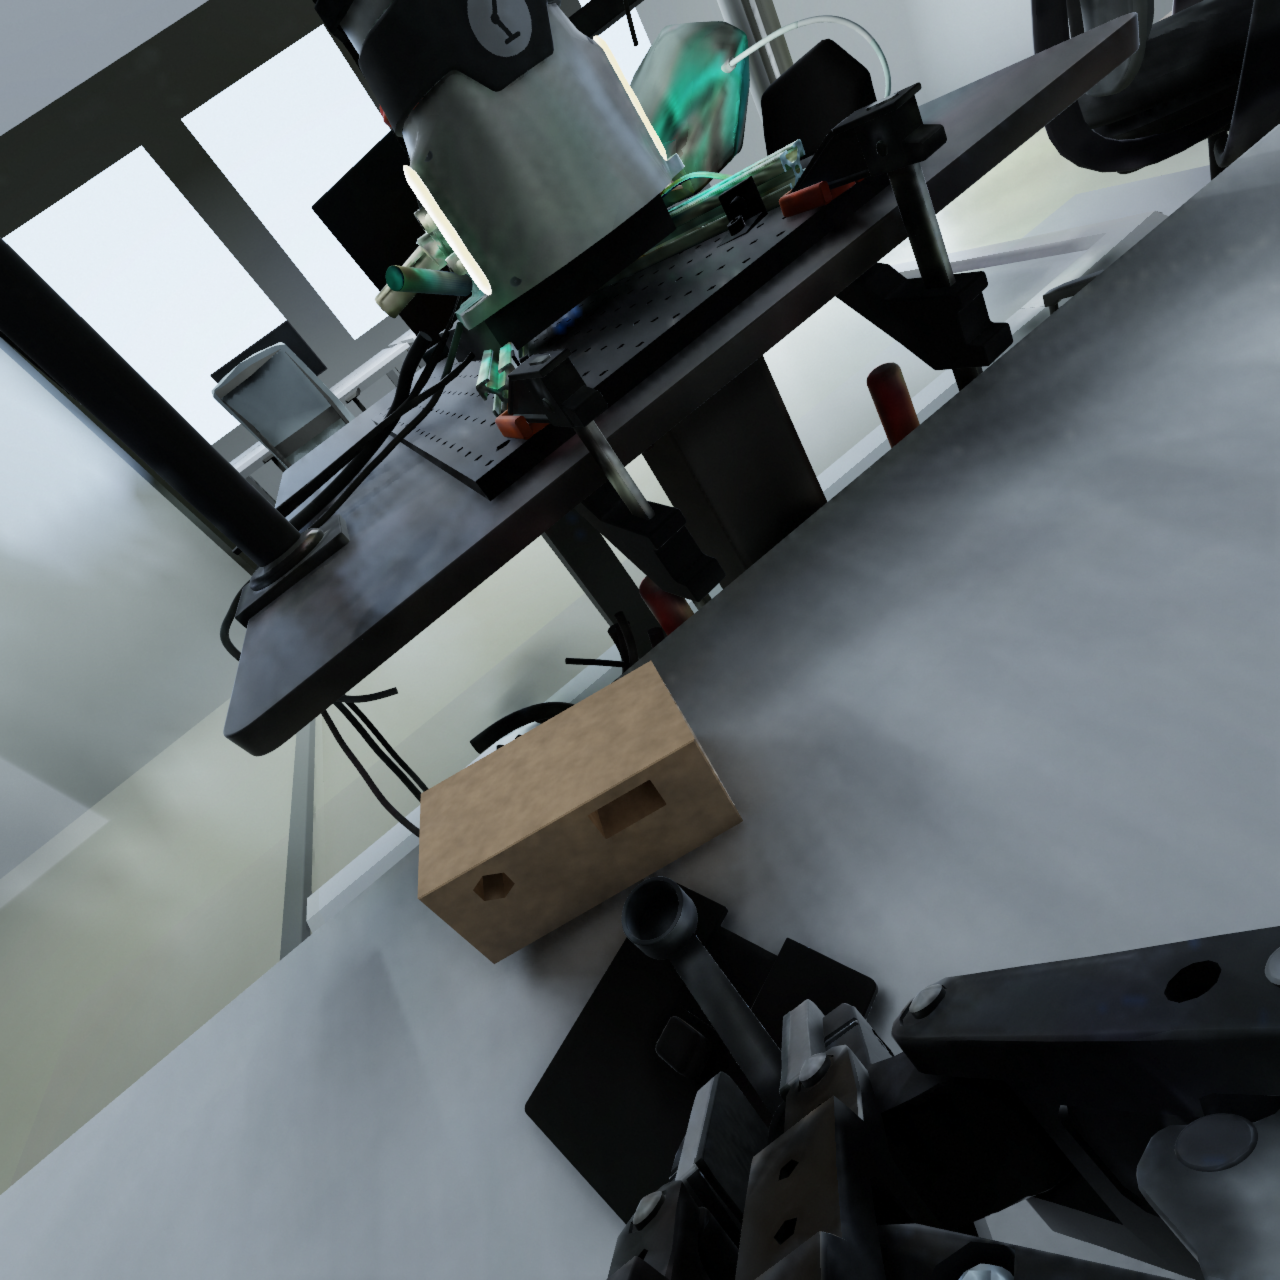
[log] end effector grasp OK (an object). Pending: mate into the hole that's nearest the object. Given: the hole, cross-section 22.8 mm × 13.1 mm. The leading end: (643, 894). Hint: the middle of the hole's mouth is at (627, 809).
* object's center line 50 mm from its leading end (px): (749, 1043)
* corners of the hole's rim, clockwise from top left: (586, 815), (649, 779), (666, 804), (605, 839)
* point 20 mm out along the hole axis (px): (644, 856)
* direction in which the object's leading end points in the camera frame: [-0.45, -0.32, 0.83]
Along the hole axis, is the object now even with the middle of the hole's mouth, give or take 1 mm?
no
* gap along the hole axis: 32 mm
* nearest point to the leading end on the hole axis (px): (655, 887)
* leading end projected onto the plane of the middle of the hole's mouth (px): (616, 815)
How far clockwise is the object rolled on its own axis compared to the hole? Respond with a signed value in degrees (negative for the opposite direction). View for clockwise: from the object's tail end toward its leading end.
-4
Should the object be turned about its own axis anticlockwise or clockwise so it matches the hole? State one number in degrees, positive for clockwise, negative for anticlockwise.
4
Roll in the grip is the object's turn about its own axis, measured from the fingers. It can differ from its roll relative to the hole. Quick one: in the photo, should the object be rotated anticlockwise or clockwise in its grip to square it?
It should be rotated anticlockwise in its grip.
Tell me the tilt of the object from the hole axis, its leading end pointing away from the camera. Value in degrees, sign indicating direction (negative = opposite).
4
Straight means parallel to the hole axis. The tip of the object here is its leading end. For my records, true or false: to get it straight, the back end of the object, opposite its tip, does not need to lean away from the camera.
False
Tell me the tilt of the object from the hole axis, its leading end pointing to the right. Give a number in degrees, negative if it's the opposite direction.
-13
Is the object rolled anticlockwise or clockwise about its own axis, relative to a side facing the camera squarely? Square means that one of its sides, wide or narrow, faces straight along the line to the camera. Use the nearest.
anticlockwise
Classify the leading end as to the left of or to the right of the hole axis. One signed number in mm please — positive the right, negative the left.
-4
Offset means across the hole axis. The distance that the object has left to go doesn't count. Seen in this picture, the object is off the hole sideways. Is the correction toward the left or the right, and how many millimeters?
Toward the right, 4 mm
